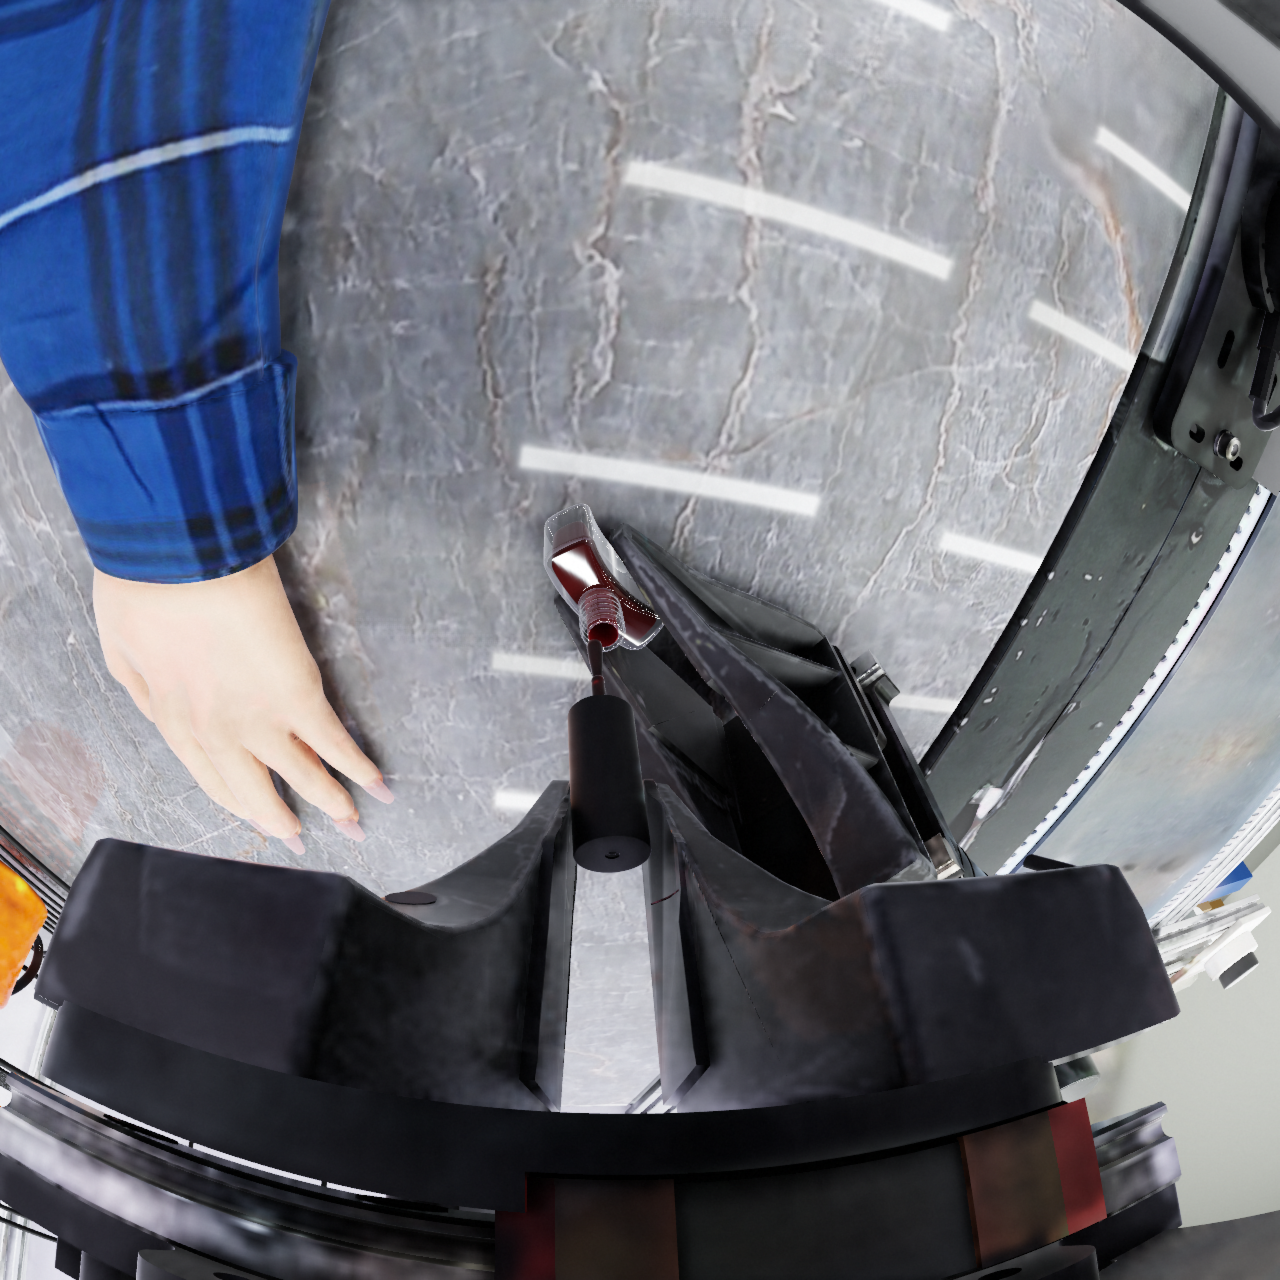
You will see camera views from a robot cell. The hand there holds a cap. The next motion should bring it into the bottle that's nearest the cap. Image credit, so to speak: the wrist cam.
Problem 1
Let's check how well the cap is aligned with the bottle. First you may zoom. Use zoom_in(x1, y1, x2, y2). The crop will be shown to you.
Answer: zoom_in(530, 610, 650, 730)
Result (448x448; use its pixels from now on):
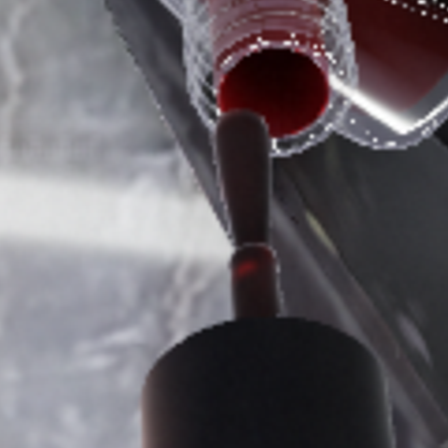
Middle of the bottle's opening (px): (273, 93)
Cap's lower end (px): (239, 124)
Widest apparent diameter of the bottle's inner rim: 107 px
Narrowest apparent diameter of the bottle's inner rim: 86 px
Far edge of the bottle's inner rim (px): (276, 136)
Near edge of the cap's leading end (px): (238, 102)
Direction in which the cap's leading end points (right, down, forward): [-0.10, -0.66, 0.74]
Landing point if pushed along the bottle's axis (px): (238, 96)
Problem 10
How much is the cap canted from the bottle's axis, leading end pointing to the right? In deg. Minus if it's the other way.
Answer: 0
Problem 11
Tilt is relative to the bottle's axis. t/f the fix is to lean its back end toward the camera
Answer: true
